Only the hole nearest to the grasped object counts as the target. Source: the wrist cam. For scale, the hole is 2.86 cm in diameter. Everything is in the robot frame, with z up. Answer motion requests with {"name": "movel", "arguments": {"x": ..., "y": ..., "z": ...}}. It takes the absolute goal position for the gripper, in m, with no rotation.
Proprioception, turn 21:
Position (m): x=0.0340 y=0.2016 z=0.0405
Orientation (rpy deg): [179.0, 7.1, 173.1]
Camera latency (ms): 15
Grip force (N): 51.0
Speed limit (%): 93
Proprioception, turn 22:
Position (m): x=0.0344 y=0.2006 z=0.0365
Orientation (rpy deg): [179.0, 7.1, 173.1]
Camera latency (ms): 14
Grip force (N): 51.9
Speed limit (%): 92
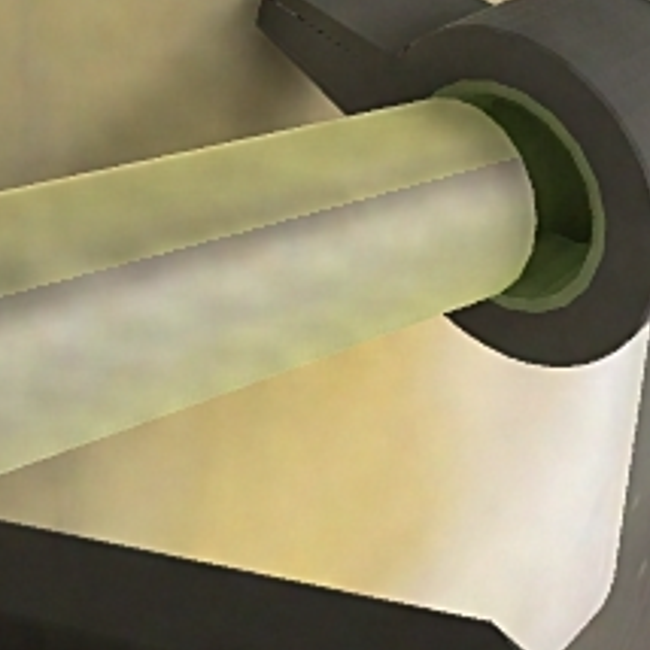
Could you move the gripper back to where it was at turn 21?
{"name": "movel", "arguments": {"x": 0.0340, "y": 0.2016, "z": 0.0405}}
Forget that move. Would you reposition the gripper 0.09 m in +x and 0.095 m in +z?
{"name": "movel", "arguments": {"x": 0.1244, "y": 0.2006, "z": 0.1315}}
